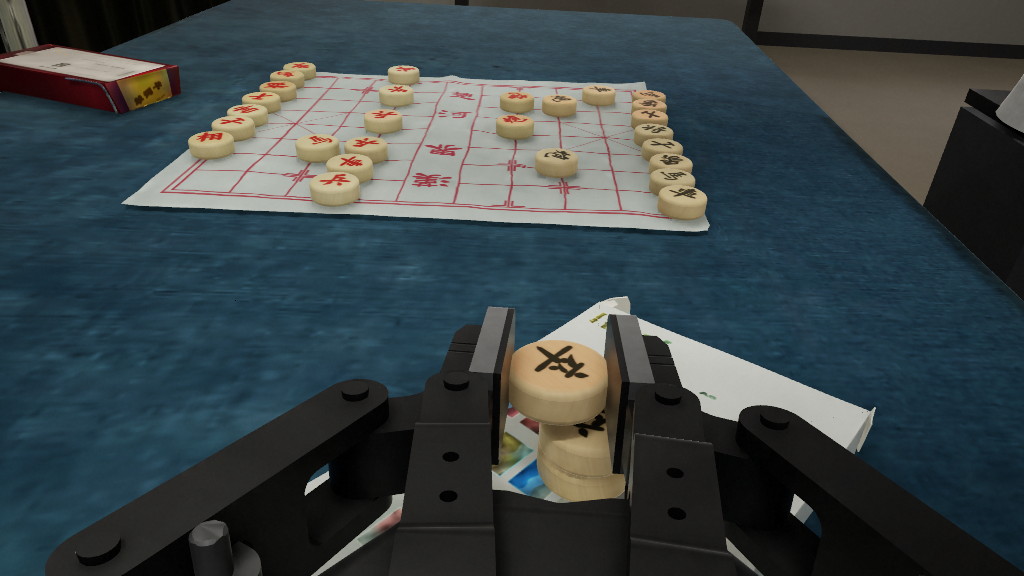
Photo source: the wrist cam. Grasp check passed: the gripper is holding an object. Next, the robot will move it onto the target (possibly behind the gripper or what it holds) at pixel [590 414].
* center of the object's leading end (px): (556, 396)
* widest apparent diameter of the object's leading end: 102 px
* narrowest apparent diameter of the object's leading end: 59 px
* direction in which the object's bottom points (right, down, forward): [-0.03, 0.89, 0.45]
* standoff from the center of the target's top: 0.48 cm
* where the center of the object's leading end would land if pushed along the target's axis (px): (555, 411)
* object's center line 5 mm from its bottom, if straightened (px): (558, 381)
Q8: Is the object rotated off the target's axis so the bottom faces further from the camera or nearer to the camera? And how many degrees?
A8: 5° nearer
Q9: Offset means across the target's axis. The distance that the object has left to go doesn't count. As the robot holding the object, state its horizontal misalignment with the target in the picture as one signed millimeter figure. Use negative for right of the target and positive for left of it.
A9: +9.0 mm
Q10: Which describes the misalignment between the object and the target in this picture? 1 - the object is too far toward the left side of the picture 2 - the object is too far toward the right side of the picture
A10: 1
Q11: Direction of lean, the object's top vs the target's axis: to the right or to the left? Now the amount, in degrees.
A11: 1° left
